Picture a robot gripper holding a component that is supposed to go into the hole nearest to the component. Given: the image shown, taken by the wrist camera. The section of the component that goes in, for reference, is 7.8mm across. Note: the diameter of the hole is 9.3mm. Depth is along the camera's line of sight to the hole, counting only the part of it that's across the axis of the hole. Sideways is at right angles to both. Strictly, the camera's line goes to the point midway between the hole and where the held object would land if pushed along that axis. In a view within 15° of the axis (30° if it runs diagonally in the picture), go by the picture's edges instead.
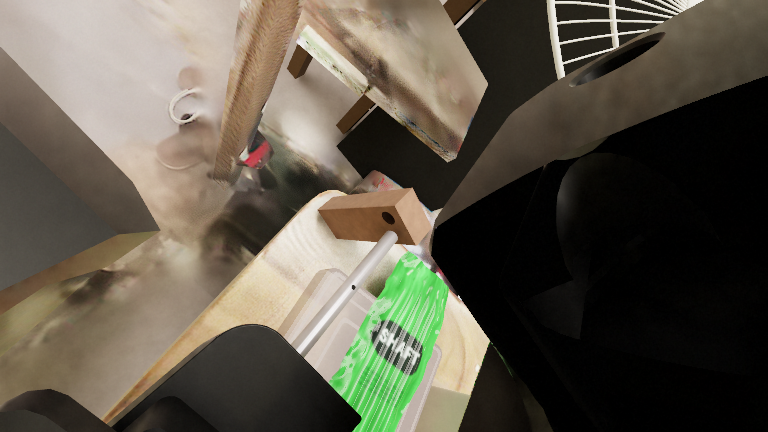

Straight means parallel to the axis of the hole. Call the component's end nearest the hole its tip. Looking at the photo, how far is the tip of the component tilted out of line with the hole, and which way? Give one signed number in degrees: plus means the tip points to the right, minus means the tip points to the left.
-2.1°
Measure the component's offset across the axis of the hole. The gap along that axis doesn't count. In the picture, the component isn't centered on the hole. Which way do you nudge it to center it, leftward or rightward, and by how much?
Leftward, 8.3 mm
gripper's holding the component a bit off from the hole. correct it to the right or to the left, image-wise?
to the left
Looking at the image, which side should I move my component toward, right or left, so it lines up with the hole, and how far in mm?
Left, 8.3 mm
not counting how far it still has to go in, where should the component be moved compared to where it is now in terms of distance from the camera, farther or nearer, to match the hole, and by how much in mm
nearer, 2.5 mm
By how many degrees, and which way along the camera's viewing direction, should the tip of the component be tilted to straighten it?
5.0° toward the camera
